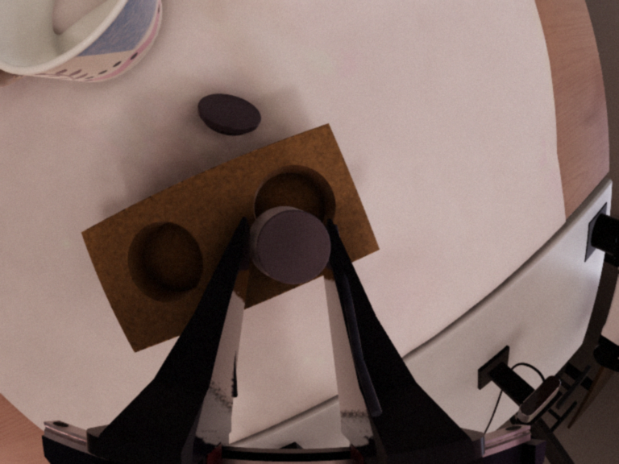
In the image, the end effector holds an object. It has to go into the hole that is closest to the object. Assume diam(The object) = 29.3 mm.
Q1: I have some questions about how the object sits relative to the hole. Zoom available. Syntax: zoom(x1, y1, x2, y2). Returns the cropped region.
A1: zoom(110, 80, 390, 360)
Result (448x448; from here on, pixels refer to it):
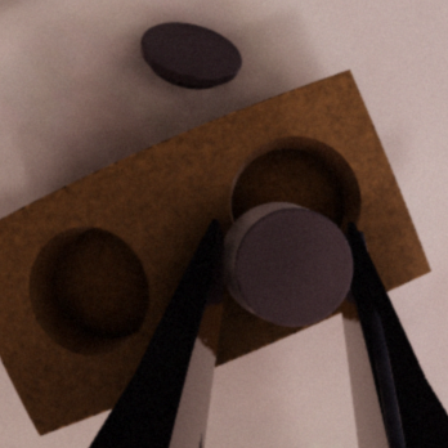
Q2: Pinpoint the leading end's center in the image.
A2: [279, 261]
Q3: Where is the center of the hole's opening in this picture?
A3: [296, 201]
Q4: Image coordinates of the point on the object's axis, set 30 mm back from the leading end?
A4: [292, 266]
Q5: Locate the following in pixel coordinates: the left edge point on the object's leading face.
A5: [220, 261]
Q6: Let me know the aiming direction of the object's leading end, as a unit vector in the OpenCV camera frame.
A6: [-0.16, 0.00, 0.99]
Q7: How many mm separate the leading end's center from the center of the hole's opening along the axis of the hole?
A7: Hard to tell when looking along the axis: about 0 to 9 mm. A side view would help.
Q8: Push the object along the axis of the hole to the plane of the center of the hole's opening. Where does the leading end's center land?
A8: [279, 260]
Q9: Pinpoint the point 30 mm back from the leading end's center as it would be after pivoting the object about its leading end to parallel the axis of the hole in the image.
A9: [291, 272]
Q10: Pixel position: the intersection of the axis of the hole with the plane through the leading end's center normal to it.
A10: [296, 201]
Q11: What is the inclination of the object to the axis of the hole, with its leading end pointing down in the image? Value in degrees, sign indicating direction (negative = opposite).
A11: +2
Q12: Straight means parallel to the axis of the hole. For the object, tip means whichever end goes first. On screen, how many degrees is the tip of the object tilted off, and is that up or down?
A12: 2°, down
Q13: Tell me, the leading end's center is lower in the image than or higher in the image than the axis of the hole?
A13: Lower
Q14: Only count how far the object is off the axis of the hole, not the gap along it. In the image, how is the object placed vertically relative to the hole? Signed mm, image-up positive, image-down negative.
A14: -15 mm
